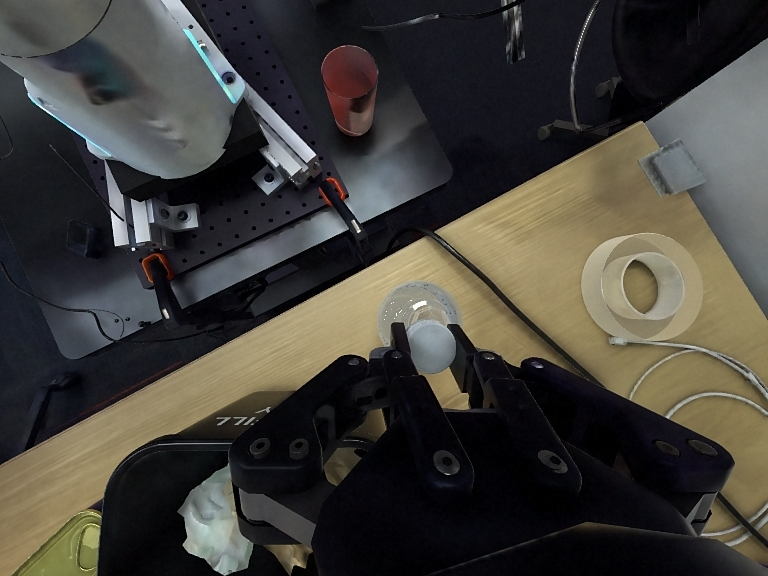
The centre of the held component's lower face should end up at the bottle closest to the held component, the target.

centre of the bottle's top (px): (431, 325)
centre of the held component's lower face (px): (426, 344)
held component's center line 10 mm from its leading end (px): (430, 347)
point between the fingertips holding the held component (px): (423, 338)
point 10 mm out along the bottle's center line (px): (435, 326)

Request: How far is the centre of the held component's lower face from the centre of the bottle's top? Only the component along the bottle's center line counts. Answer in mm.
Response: Unclear from nearly end-on: roughly 0 to 15 mm. A look from the side would settle it.
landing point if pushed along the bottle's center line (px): (424, 342)
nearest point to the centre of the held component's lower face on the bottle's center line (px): (434, 326)

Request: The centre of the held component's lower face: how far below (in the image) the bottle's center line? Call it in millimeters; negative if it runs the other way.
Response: 9.8

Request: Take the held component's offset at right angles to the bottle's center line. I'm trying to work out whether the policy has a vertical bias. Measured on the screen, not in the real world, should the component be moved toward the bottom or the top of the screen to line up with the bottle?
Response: Top

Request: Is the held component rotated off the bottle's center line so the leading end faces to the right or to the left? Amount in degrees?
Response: 0°

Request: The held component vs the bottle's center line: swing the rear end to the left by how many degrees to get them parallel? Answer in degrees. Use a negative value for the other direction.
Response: 0

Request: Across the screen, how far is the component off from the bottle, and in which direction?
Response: 4.7 mm to the left

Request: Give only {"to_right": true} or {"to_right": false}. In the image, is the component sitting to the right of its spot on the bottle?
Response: {"to_right": false}
